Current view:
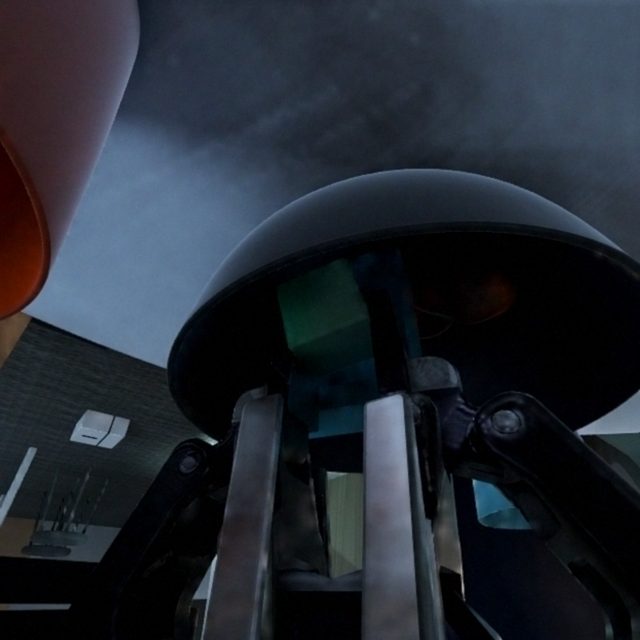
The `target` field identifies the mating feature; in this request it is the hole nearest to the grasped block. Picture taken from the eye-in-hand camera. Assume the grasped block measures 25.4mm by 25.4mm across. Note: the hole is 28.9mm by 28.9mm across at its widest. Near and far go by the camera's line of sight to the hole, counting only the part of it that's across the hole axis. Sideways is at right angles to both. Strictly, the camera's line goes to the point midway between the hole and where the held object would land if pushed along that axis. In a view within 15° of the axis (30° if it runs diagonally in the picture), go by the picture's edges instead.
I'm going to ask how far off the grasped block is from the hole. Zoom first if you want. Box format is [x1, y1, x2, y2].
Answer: [250, 280, 410, 440]
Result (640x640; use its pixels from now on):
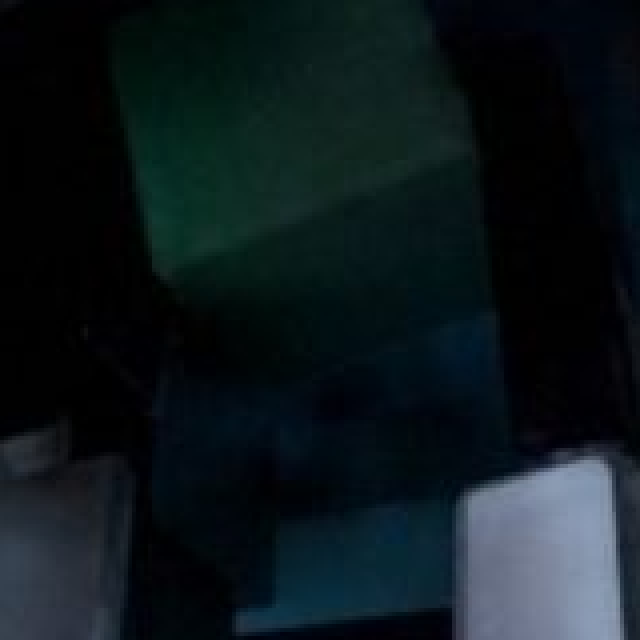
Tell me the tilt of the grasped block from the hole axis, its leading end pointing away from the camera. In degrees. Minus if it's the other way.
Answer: 9
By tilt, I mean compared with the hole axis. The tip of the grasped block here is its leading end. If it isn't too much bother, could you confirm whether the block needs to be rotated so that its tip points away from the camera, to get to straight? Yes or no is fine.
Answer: No
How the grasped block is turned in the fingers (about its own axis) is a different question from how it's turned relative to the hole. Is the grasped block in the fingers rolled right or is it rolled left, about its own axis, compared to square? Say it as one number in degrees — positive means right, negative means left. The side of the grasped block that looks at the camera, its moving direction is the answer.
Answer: 12
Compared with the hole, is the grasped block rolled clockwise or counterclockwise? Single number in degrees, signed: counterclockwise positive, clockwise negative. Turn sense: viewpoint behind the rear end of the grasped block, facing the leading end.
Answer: 14
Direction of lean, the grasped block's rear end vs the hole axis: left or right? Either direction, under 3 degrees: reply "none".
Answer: right
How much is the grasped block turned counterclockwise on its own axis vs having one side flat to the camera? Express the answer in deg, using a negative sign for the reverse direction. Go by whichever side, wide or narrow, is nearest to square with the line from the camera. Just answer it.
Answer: -11
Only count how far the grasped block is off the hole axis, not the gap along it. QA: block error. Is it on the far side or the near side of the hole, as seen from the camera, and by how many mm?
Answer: Far side, 2 mm
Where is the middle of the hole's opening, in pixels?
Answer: [387, 270]
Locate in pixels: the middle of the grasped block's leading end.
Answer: [363, 230]
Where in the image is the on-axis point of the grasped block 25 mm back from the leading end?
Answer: [273, 80]
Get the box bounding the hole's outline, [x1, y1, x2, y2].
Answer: [238, 108, 549, 440]
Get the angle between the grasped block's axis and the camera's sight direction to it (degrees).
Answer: 33 degrees
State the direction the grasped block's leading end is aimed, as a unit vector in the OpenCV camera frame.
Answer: [0.32, 0.50, 0.80]
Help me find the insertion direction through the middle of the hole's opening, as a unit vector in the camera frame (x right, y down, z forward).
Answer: [0.45, 0.56, 0.70]
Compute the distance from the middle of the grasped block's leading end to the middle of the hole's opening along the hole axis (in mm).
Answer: 5 mm
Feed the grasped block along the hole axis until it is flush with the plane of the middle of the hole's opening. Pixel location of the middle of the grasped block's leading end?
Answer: [383, 256]
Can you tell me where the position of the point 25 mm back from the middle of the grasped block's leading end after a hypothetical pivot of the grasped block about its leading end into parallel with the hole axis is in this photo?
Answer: [234, 64]
